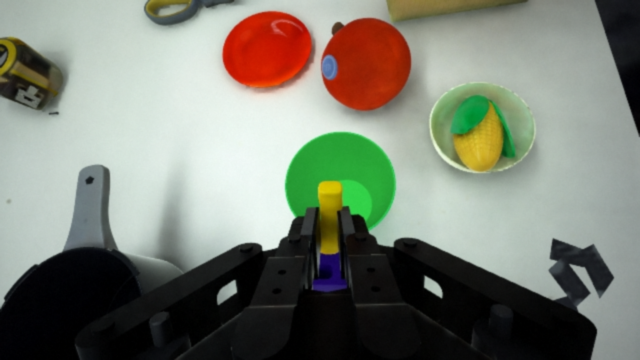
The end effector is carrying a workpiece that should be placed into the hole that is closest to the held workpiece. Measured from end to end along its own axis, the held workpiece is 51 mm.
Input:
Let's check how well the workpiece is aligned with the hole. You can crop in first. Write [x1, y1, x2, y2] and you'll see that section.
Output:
[260, 170, 390, 300]
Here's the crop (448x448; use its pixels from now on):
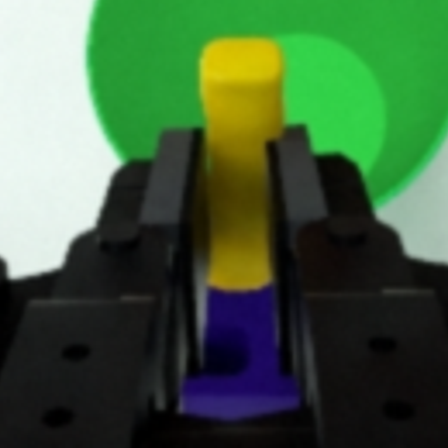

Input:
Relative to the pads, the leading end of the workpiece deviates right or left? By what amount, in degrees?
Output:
Left, 2.6°

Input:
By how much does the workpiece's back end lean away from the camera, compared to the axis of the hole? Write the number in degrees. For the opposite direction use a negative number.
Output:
1.2

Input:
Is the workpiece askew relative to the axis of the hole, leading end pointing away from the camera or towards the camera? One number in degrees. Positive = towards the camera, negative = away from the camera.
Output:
1.2

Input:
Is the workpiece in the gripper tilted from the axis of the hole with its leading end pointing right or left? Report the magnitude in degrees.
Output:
Right, 0.4°

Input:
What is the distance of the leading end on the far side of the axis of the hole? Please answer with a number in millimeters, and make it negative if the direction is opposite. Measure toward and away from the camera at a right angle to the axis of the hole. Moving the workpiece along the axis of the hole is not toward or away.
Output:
1.8

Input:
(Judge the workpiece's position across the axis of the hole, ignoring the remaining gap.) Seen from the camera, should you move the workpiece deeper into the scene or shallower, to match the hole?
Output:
Shallower

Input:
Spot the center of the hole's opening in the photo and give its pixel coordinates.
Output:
[215, 350]

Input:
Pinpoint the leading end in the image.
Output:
[238, 271]

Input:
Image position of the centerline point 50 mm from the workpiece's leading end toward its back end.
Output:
[240, 64]

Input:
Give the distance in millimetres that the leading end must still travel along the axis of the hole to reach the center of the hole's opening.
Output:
23.5 mm

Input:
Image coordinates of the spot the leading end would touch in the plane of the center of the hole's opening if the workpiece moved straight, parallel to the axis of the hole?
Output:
[236, 342]

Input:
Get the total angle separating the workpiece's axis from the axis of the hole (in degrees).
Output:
1.3°
